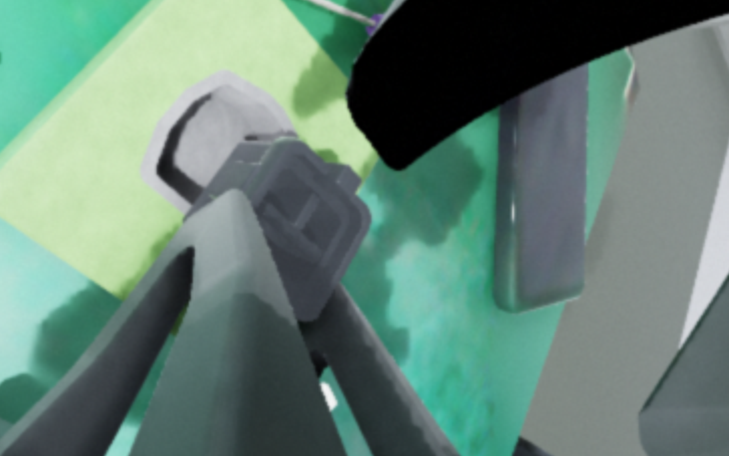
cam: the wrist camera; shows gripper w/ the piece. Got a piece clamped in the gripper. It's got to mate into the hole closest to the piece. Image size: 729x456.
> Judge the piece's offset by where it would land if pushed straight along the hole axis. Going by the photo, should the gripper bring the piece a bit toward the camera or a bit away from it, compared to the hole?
A bit toward the camera, 6.9 mm.
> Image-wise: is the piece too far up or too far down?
Too far down
